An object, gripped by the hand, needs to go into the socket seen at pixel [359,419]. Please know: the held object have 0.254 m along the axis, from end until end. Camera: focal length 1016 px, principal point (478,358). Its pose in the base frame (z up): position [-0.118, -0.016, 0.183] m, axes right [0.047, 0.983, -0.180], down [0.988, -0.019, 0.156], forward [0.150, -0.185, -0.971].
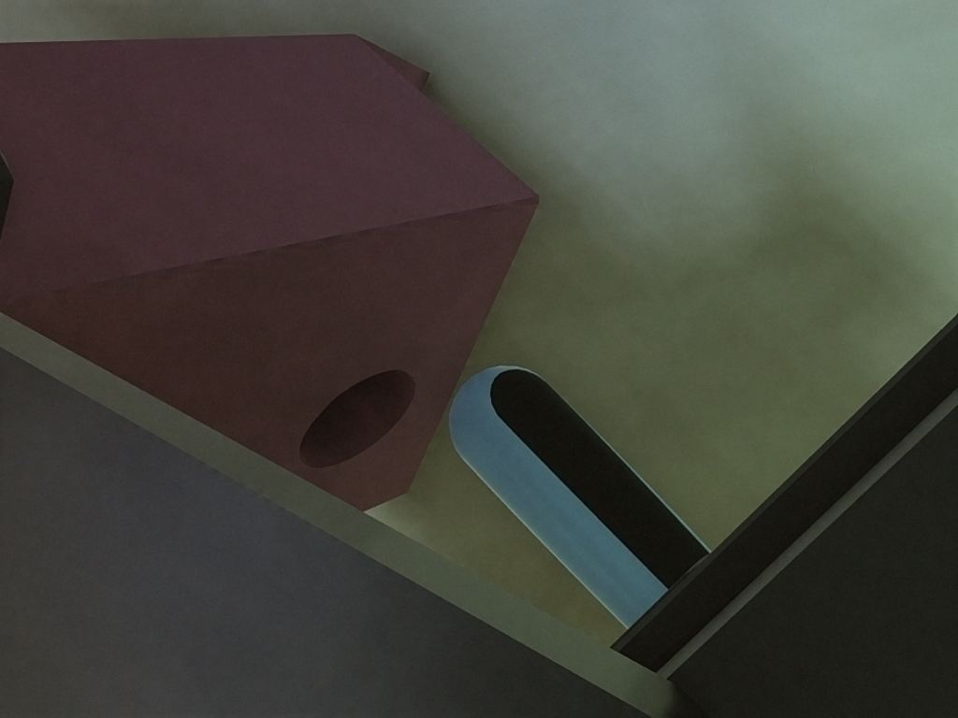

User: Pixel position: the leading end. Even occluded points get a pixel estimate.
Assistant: (469,382)

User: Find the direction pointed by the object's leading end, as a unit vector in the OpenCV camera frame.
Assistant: [-0.66, -0.69, 0.29]

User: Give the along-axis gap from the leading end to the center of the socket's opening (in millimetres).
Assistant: 6 mm

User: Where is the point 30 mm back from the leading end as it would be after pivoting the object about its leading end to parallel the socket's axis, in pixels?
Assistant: (635,555)

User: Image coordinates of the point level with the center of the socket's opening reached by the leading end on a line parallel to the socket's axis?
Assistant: (441,353)

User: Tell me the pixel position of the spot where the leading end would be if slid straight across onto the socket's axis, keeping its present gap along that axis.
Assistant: (386,450)

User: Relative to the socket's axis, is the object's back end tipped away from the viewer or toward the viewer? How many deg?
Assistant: away, 8 degrees

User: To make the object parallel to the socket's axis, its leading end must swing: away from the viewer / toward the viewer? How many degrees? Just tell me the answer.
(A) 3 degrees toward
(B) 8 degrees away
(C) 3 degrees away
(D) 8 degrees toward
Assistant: B

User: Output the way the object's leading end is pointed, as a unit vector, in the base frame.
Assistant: [-0.67, -0.69, -0.27]

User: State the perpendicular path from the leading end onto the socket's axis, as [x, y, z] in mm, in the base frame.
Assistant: [7.4, -9.7, 5.6]

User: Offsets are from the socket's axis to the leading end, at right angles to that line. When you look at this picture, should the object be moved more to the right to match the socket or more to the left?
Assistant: left

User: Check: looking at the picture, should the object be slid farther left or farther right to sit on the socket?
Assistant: Farther left

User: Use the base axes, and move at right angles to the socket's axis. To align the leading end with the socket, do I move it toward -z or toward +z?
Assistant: +z

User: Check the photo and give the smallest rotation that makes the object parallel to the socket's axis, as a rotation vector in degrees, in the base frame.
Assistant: [5, -6, 3]

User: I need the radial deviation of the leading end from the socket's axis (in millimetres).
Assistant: 13 mm

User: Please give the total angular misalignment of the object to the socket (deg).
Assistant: 8 degrees
